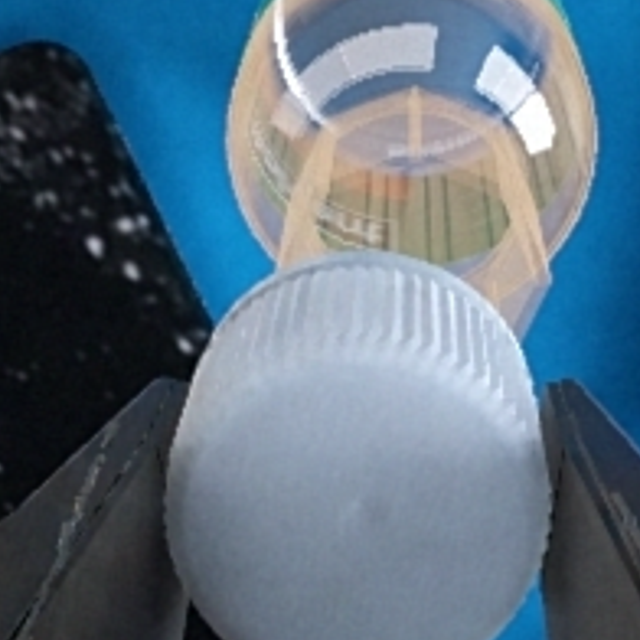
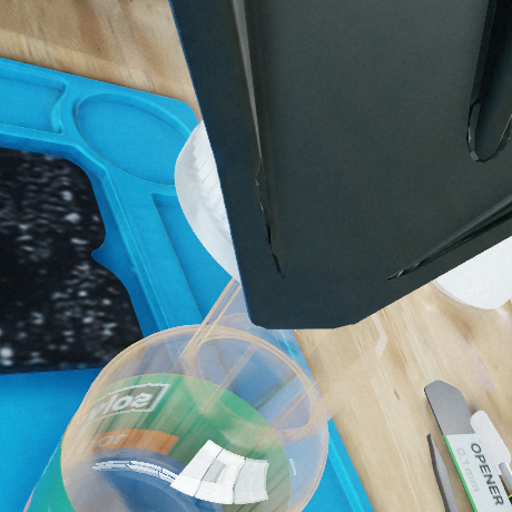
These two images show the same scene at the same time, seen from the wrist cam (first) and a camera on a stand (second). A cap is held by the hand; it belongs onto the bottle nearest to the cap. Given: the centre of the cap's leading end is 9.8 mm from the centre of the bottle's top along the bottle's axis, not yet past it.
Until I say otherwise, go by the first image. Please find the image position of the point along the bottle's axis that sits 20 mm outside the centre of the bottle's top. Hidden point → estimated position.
[413, 374]

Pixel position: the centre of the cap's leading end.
[363, 413]

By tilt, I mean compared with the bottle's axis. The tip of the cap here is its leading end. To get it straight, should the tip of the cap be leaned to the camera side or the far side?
Lean it 6° to the camera side.

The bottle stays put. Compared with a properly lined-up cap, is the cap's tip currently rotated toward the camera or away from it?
The tip is rotated 6° away from the camera.

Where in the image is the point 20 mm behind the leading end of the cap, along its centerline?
[356, 507]

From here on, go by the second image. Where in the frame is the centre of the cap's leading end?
[287, 227]

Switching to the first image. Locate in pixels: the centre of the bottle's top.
[412, 279]

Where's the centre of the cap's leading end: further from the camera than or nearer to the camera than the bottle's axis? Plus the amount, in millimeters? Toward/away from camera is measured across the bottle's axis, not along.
further, 9.3 mm

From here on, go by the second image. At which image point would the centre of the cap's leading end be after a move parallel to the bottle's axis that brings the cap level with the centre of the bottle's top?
[257, 270]

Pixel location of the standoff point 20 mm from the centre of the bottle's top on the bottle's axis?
[384, 228]

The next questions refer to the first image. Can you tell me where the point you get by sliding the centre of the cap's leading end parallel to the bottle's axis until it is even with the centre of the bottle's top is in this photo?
[365, 365]

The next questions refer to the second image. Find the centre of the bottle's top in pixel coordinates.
[315, 312]
